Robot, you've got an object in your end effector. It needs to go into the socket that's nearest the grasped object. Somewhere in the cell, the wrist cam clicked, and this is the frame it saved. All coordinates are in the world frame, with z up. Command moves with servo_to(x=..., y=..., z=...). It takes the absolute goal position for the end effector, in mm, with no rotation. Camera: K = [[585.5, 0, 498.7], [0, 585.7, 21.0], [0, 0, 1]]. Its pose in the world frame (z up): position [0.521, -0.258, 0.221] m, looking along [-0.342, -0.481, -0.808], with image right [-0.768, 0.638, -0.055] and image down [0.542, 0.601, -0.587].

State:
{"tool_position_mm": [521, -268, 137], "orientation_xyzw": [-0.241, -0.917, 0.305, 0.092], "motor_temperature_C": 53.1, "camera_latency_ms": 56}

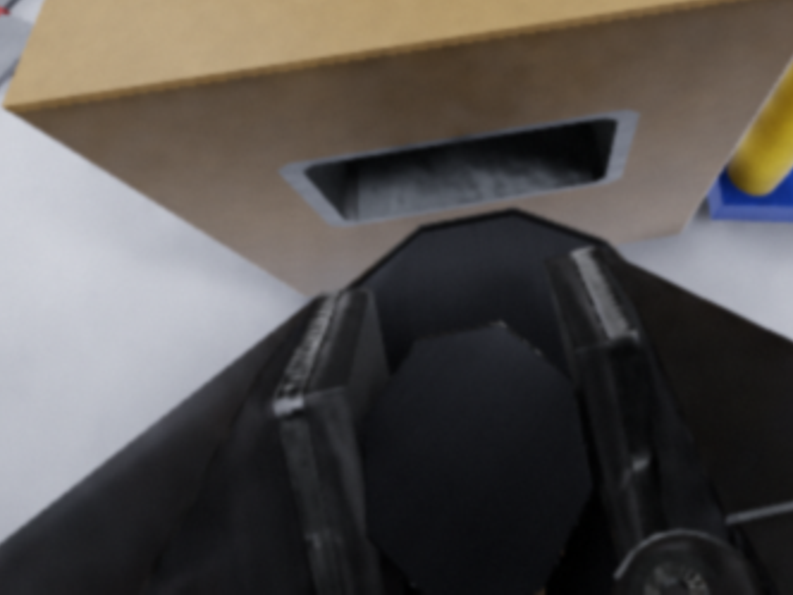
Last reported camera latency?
56 ms

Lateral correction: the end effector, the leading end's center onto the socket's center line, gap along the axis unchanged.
servo_to(x=521, y=-268, z=137)

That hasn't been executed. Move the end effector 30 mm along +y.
servo_to(x=521, y=-238, z=137)
